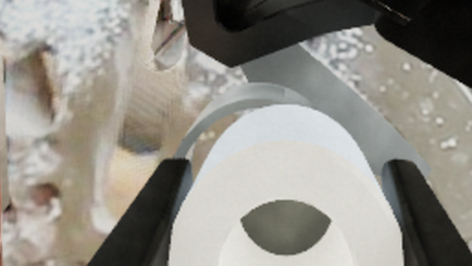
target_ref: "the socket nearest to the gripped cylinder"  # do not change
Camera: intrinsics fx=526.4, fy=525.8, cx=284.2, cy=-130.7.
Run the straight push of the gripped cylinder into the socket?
Not yet. Shift the gripped cylinder 6 mm left and 3 mm to the far side. Then push it straight in.
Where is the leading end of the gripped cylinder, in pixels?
(285, 197)
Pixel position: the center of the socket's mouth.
(257, 197)
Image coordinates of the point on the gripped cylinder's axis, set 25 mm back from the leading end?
(285, 255)
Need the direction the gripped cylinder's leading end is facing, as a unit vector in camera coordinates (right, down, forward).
[0.00, 0.25, 0.97]
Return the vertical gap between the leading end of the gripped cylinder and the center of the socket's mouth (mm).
9 mm
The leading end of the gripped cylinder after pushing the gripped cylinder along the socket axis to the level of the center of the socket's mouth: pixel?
(285, 181)
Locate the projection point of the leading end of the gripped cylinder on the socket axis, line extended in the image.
(254, 214)
